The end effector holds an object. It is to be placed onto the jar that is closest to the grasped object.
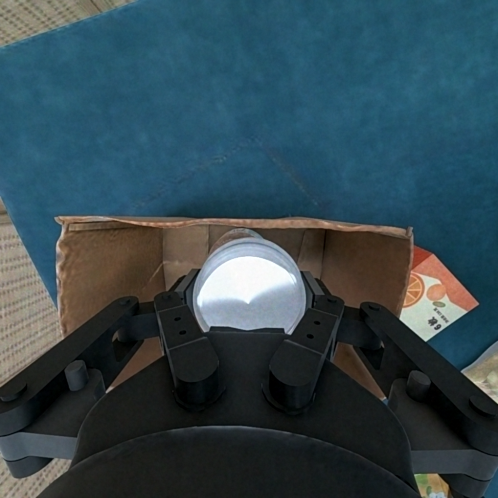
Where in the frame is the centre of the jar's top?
(238, 269)
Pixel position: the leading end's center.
(250, 285)
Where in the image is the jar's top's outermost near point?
(243, 239)
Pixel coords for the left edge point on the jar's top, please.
(207, 263)
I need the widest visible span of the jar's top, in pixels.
61 px
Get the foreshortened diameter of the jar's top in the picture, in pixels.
58 px
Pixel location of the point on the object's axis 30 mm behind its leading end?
(248, 299)
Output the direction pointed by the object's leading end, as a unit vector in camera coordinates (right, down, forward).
[0.03, -0.09, 0.99]
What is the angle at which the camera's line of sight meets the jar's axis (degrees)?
18 deg
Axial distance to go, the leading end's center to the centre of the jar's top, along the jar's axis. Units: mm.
Hard to tell from this far: roughly 48 to 70 mm. A closer look would settle it.
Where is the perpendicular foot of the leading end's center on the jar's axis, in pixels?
(231, 292)
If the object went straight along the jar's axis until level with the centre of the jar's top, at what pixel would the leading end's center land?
(252, 263)
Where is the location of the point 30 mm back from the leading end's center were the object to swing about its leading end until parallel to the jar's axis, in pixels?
(248, 304)
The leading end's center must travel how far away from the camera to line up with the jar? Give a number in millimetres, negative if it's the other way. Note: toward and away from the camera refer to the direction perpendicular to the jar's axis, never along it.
8
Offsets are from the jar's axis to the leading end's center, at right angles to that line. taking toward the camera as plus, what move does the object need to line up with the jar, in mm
-8 mm
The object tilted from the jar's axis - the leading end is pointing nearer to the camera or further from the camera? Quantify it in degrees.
further, 7 deg
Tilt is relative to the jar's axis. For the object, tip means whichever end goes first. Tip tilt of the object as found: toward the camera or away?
As found, the tip is tilted 7° away from the camera.
